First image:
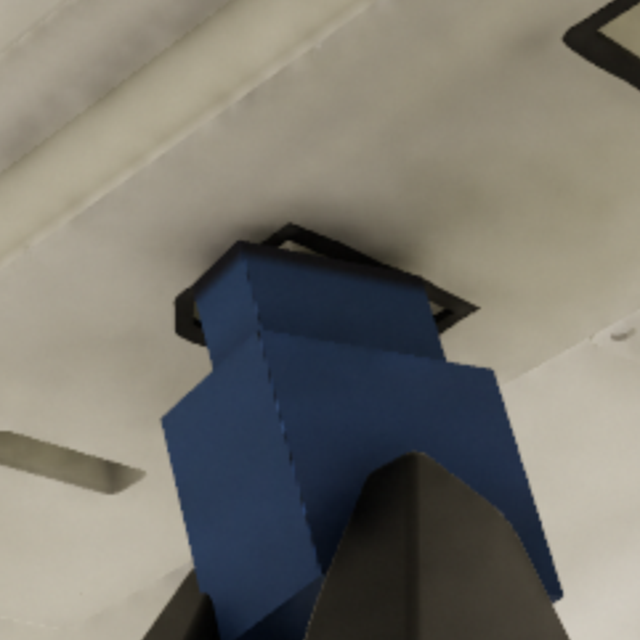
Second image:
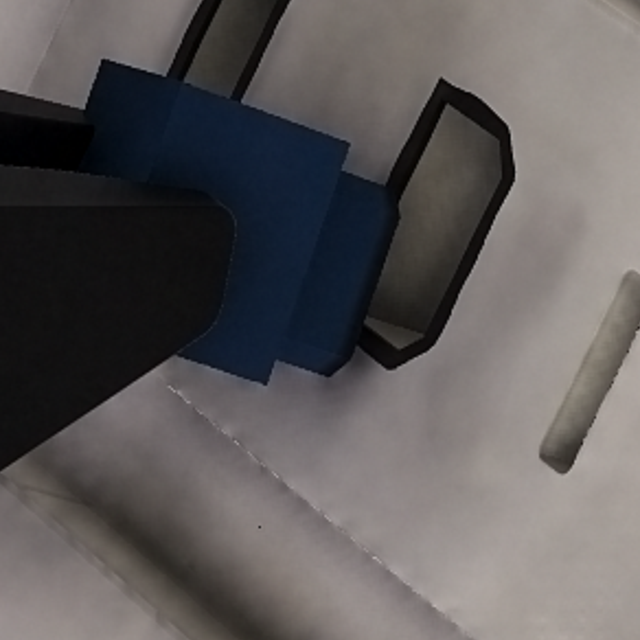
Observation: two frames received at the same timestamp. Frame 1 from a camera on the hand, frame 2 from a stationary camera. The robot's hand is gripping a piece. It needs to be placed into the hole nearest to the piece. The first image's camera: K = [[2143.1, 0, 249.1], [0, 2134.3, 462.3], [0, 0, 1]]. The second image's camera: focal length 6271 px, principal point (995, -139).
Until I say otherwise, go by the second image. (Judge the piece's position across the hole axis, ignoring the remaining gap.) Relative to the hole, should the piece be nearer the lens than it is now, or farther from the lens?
Nearer
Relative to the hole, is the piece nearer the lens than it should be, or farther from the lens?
Farther
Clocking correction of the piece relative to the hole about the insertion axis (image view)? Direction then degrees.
CW 12 deg
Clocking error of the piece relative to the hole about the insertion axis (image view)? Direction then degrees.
CCW 12 deg
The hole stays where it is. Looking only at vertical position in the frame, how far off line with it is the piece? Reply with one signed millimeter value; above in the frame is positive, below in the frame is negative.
-6.0 mm
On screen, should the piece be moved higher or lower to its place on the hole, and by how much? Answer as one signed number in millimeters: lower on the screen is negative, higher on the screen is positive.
+6.0 mm
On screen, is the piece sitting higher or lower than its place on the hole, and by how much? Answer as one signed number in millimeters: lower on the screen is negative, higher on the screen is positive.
-6.0 mm
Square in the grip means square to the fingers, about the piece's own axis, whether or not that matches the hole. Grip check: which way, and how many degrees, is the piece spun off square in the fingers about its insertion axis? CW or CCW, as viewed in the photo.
CCW 13°
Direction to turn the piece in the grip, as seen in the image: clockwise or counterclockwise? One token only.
clockwise
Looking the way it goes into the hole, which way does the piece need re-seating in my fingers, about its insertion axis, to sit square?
Clockwise
